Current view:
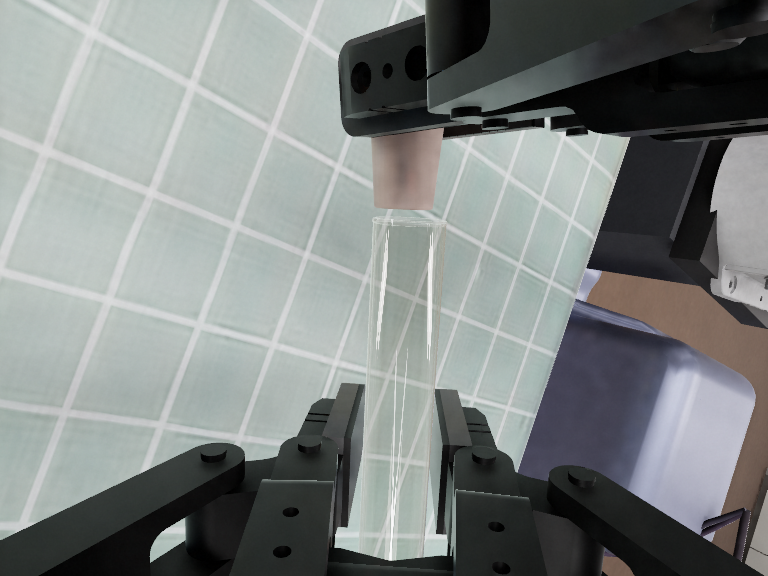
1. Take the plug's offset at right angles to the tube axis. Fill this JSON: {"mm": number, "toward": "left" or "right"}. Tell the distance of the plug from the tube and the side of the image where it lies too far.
{"mm": 1.8, "toward": "left"}

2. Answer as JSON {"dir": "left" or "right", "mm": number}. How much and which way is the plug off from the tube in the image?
{"dir": "left", "mm": 1.8}

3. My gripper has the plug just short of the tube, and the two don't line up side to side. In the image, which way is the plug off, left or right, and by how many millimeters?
Left, 1.8 mm
